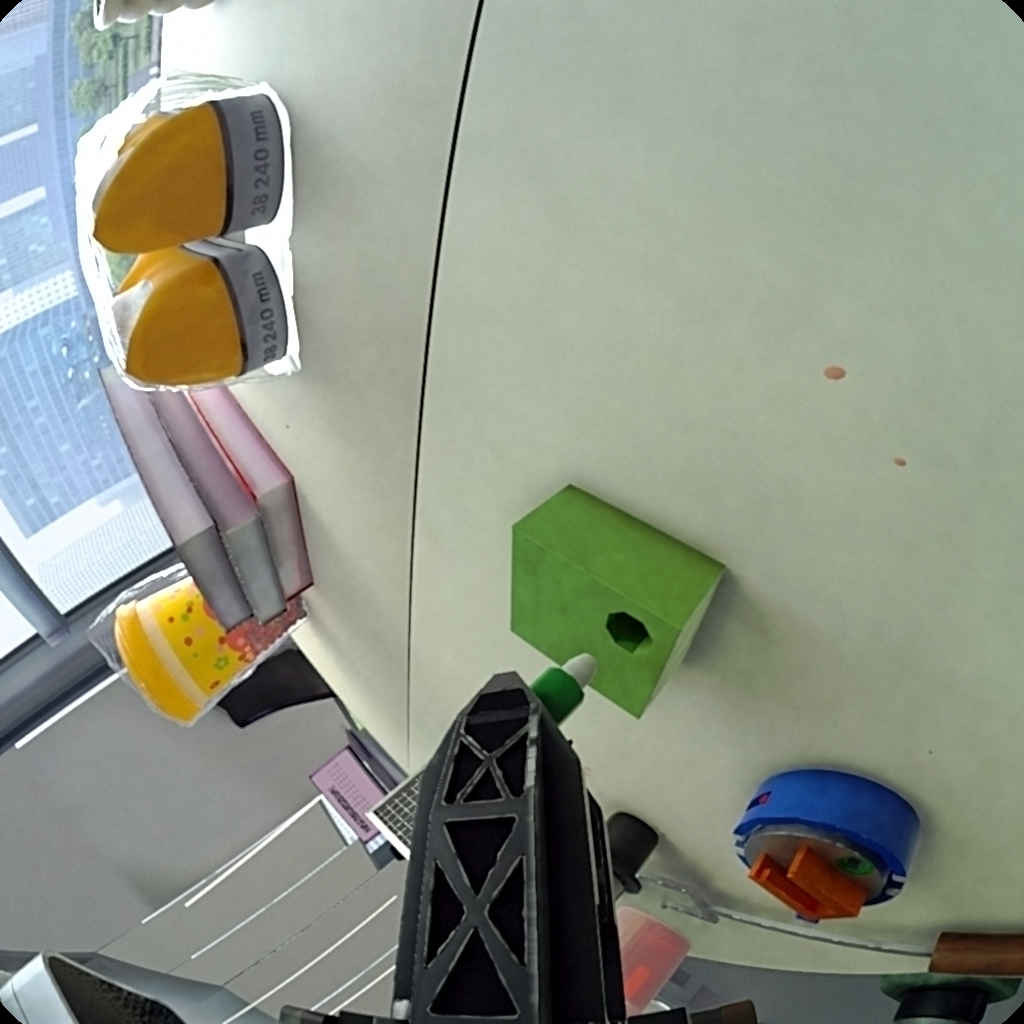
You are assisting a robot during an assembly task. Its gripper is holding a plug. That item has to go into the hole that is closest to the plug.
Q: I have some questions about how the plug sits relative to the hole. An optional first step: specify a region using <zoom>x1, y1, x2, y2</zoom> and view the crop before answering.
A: <zoom>530, 550, 700, 720</zoom>
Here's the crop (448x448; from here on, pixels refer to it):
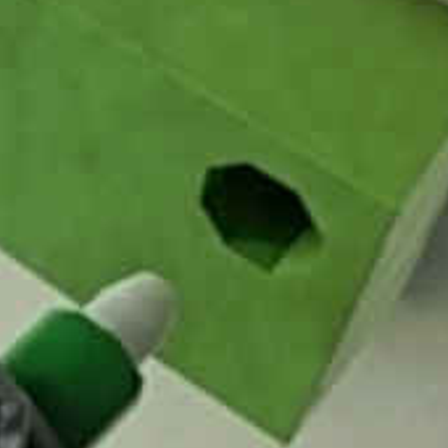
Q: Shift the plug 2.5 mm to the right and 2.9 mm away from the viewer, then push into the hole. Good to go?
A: No. That move goes the wrong way. Shift the plug 2.5 mm to the right and 2.9 mm toward the viewer. Then guide it straight in.
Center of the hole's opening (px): x=259, y=220
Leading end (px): x=159, y=291
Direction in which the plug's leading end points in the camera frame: [0.70, -0.47, 0.54]
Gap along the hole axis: 11.3 mm
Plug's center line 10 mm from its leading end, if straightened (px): x=92, y=362
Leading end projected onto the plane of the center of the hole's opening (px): x=228, y=216
